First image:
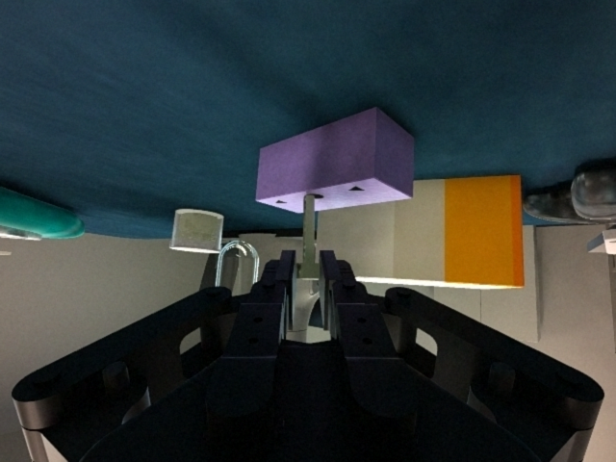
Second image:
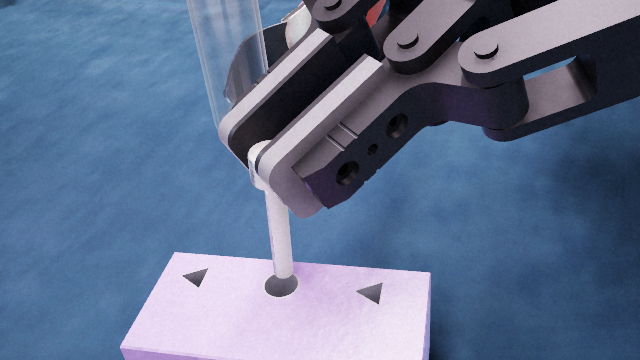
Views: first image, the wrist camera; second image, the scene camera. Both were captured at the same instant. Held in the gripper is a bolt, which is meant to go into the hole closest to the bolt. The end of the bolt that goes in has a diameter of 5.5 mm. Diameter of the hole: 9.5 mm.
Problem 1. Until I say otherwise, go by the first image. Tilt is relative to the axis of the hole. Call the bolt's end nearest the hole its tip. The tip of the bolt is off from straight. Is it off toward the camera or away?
away
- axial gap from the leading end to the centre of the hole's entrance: 1 mm
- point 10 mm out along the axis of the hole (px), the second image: (276, 258)
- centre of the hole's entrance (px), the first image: (314, 196)
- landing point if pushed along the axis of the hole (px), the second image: (284, 274)
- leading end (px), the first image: (309, 196)
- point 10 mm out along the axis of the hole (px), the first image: (313, 215)
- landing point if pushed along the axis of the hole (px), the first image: (309, 194)
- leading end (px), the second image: (283, 272)
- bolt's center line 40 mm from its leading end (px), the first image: (308, 275)
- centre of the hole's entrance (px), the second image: (281, 284)
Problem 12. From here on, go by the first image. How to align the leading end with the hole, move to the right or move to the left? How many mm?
right, 3 mm
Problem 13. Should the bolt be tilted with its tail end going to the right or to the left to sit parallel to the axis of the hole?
left
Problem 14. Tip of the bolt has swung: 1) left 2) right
1
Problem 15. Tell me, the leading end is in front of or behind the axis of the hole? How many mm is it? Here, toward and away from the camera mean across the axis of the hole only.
in front, 3 mm
